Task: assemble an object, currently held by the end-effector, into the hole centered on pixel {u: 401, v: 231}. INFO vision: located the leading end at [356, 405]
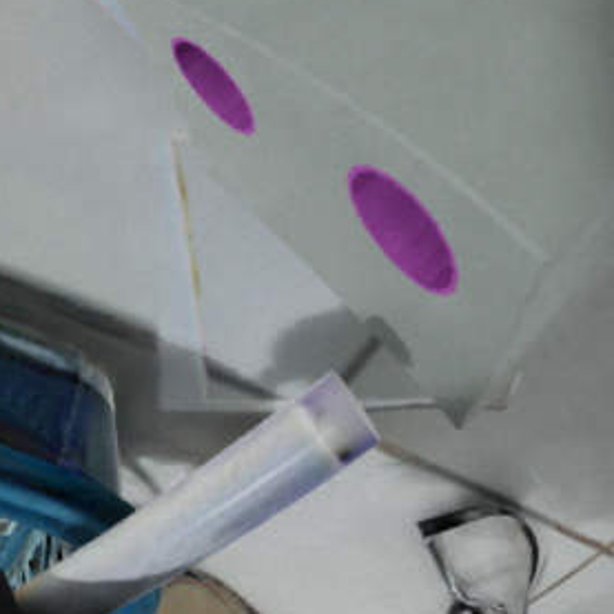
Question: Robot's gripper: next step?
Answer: Tilt the object's back end 15° closer to the camera, pivoting on its leading end. Shift the object 8.9 mm up in the image and 4.8 mm closer to the camera. Then push it straight in.
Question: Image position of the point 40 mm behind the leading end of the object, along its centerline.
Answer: [54, 604]
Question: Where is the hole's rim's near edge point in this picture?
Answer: [419, 205]
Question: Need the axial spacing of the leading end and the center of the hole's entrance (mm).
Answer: 12.0 mm
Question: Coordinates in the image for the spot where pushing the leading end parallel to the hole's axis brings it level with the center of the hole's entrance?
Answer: [449, 322]
